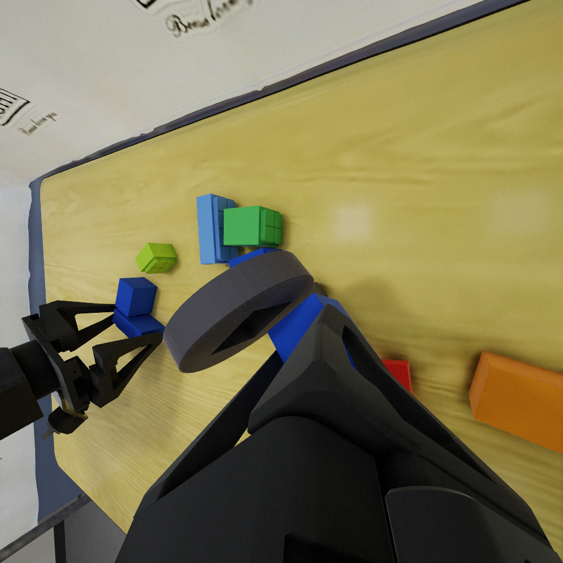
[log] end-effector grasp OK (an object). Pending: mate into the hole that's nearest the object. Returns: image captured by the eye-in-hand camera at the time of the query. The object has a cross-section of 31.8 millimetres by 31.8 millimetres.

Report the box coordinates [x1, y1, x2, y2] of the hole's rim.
[210, 301, 292, 355]

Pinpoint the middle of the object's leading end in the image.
(304, 315)

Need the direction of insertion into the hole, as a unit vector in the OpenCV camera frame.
[-0.58, -0.76, 0.30]

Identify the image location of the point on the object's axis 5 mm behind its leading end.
(309, 322)

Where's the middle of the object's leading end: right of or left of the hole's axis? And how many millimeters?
Right, 25.4 mm

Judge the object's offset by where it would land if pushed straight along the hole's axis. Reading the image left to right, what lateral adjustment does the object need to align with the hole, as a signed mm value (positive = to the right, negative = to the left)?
-25.4 mm

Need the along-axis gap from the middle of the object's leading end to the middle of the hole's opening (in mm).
11.1 mm

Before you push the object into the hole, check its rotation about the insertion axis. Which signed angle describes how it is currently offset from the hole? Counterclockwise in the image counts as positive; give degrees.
-7°

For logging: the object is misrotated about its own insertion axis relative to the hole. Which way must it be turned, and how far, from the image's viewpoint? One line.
counterclockwise 7 degrees

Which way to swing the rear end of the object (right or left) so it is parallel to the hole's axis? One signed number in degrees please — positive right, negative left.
6

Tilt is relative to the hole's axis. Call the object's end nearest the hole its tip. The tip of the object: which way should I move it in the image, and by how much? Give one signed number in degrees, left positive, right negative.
6°

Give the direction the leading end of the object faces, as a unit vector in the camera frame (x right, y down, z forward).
[-0.47, -0.75, 0.46]

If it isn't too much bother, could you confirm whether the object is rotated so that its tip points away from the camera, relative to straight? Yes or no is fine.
Yes

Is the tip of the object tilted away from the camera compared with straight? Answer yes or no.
yes

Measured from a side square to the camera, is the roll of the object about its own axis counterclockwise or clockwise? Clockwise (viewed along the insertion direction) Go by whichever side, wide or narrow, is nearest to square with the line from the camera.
Counterclockwise

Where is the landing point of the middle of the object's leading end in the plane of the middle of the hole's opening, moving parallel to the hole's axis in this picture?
(291, 298)
